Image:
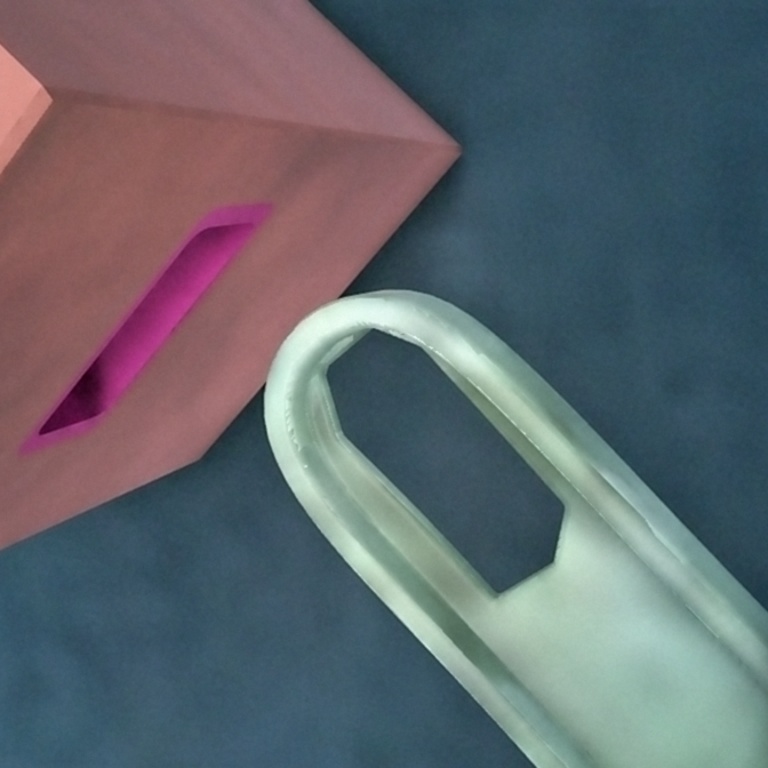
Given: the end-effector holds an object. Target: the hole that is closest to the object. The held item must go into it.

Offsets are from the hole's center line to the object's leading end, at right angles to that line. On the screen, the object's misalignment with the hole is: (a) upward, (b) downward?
(a) upward

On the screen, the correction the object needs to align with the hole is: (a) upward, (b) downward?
(b) downward

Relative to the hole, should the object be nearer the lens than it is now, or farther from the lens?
Farther

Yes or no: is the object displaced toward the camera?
Yes

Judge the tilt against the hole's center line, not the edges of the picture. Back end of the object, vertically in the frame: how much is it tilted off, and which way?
2°, down
